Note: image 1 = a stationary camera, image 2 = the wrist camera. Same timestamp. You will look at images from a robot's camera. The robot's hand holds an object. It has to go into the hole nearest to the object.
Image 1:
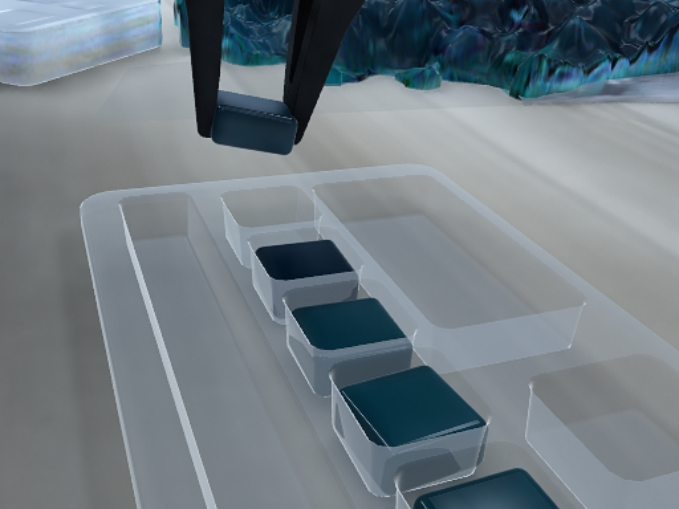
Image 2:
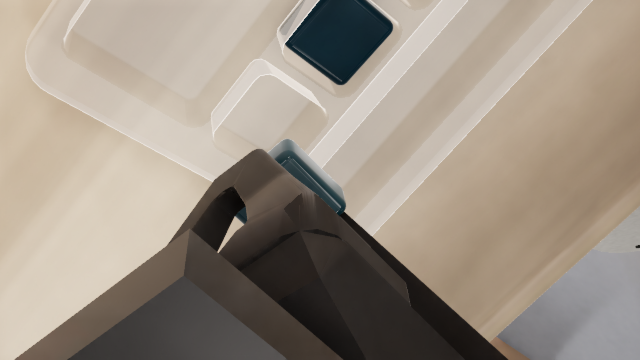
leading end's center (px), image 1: x=247, y=140
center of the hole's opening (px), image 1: x=270, y=205
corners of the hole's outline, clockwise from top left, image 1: x=218, y=192, x=296, y=185, x=325, y=218, x=240, y=228
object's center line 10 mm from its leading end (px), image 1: x=254, y=102
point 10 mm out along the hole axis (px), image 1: x=270, y=169
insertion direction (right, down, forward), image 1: [-0.05, 0.89, 0.46]
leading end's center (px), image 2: x=285, y=188
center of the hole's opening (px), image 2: x=270, y=128
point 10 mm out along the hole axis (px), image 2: x=278, y=148
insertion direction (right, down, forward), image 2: [-0.24, -0.54, 0.81]
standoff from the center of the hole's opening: 16.2 mm
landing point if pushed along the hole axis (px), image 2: x=272, y=153
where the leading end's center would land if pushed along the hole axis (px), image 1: x=247, y=199
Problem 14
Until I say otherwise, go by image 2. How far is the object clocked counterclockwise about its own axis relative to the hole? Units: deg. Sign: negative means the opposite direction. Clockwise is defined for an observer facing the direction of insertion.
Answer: -9
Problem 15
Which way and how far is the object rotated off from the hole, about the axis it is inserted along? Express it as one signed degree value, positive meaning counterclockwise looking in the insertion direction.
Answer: -9°
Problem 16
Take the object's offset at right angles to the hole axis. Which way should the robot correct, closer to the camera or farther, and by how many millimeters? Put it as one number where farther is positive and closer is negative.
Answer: -7.0 mm
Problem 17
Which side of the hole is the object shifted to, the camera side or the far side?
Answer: The far side, 7.0 mm.
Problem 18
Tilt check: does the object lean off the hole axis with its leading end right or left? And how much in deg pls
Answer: right, 8°
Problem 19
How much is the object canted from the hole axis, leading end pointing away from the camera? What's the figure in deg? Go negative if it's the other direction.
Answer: 9
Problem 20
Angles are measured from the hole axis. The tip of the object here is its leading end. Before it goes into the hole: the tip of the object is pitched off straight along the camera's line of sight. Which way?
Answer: Away from the lens
